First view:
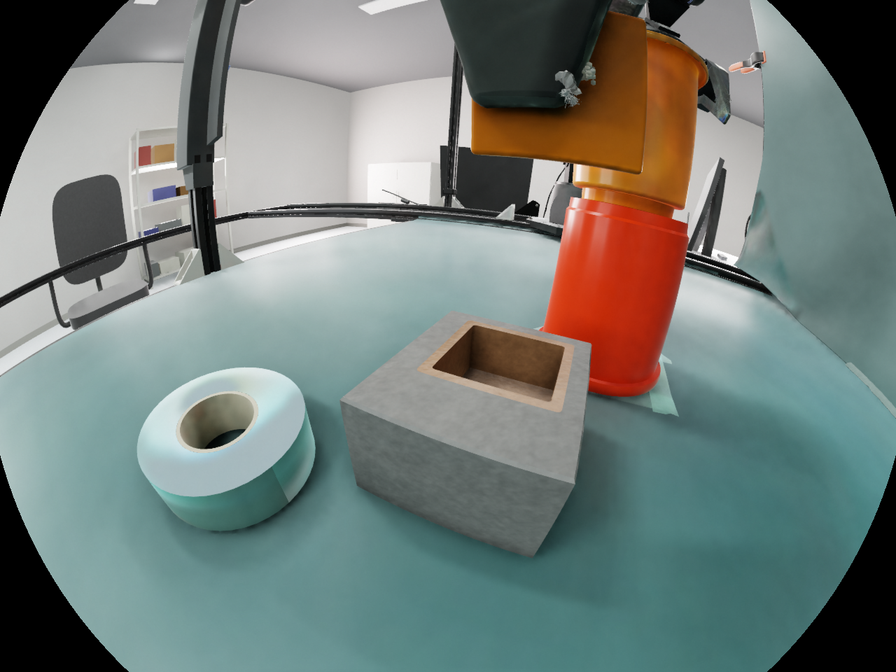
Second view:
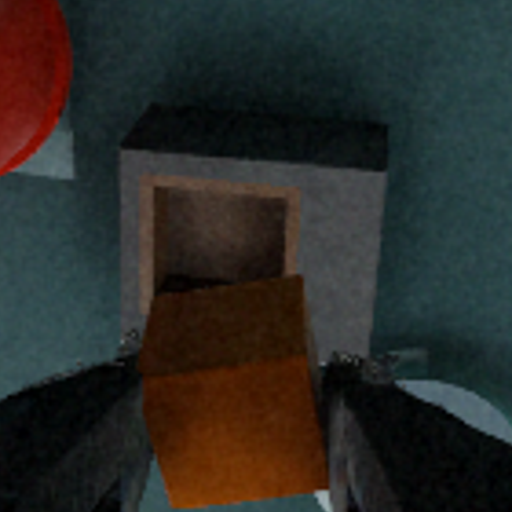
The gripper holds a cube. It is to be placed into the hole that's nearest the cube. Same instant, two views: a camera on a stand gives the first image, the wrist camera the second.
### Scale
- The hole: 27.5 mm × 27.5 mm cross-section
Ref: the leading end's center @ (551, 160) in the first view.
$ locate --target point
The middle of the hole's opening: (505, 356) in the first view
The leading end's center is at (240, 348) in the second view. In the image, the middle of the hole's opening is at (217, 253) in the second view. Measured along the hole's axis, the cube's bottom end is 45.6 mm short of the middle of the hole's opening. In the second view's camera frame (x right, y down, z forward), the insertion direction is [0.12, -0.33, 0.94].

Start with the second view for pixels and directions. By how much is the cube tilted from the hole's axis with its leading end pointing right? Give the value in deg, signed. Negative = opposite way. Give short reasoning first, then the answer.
Leading end at (240, 348)
20 mm back along its center line: (236, 419)
If it were straight, that would be at (221, 417)
The difference has a component of 15.0 px right
At about 6.81 px/mm, that's 15.0 / 6.81 = 2.2 mm
Its rear end leans asin(2.2 / 20) = 6° that way, so its leading end points left
=> -6

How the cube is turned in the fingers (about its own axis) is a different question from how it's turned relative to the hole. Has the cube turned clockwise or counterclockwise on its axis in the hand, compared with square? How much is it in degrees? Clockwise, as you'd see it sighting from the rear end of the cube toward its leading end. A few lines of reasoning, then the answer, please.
Across its leading end, its midline runs from (167, 358) to (314, 337)
Square in the fingers, that would run from (165, 345) to (315, 351)
So it's rolled about 13° counterclockwise
=> 13 degrees counterclockwise

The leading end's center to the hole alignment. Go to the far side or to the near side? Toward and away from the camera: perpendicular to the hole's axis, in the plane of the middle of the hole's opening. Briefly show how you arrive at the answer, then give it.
The second view: leading end at (240, 348), hole at (217, 253)
The first view: leading end at (551, 160), hole at (505, 356)
Let g be the gap along the axis, d the offset away from the second view's camera, and s the offset to the right in the second view
s ≈ 9.2 mm
In the second view it looks 13.3 mm out along the axis: 0.46 g + 0.89 d - 0.04 s = 13.3
In the first view it looks 34.0 mm out along the axis: 0.87 g + 0.21 d - 0.44 s = 34.0
Solving: g = 45.7 mm, d = -8.3 mm
=> far side

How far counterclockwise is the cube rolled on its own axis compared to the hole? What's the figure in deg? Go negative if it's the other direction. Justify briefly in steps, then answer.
Across its leading end, its midline runs from (167, 358) to (314, 337)
Matched to the hole, that would run from (165, 344) to (315, 351)
So it's rolled about 13° counterclockwise
=> 13

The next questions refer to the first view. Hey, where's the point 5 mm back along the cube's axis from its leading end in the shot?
(552, 133)

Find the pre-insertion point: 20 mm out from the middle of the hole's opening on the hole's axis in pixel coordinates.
(517, 279)

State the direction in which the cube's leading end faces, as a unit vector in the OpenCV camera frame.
[0.00, 0.85, 0.53]

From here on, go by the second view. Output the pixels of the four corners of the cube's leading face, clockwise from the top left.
(150, 294), (302, 271), (326, 398), (183, 418)

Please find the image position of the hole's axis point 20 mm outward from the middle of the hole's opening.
(200, 299)

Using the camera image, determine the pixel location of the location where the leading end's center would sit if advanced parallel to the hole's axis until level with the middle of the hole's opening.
(272, 233)

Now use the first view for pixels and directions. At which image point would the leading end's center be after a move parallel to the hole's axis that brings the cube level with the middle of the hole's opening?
(517, 385)
